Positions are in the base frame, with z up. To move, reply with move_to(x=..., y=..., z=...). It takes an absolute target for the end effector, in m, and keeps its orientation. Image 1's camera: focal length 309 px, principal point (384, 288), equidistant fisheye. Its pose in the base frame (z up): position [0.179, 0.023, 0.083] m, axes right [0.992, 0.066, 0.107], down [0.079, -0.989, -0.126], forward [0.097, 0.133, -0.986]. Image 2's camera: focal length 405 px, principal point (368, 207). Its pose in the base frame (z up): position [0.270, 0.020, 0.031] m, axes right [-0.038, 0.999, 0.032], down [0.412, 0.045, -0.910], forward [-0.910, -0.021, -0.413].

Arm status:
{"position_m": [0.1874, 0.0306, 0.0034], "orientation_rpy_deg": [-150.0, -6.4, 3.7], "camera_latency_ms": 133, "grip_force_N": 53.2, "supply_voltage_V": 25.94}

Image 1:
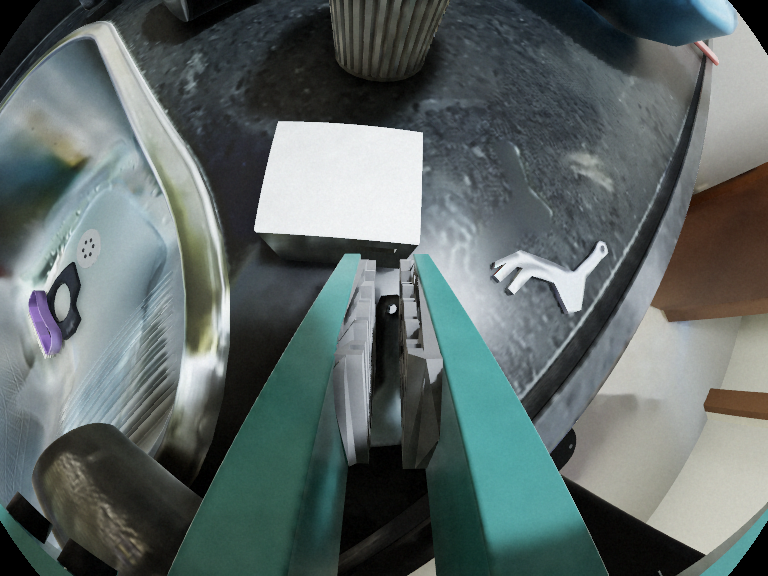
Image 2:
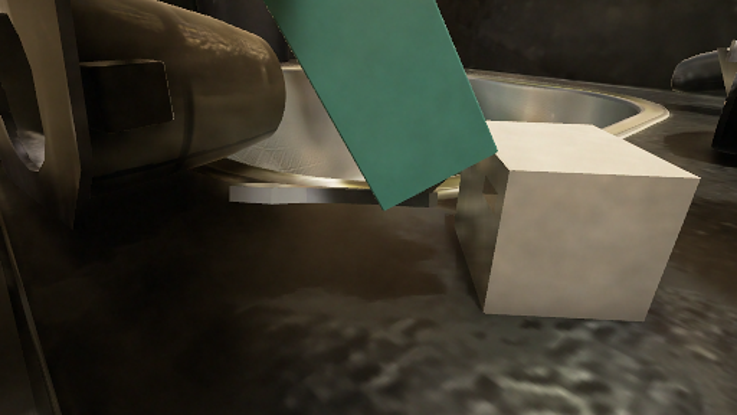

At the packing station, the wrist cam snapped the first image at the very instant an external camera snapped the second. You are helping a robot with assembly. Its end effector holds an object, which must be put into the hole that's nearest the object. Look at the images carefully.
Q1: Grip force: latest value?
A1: 53.2 N
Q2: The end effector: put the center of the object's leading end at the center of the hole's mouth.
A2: move_to(x=0.1816, y=0.0433, z=0.0029)
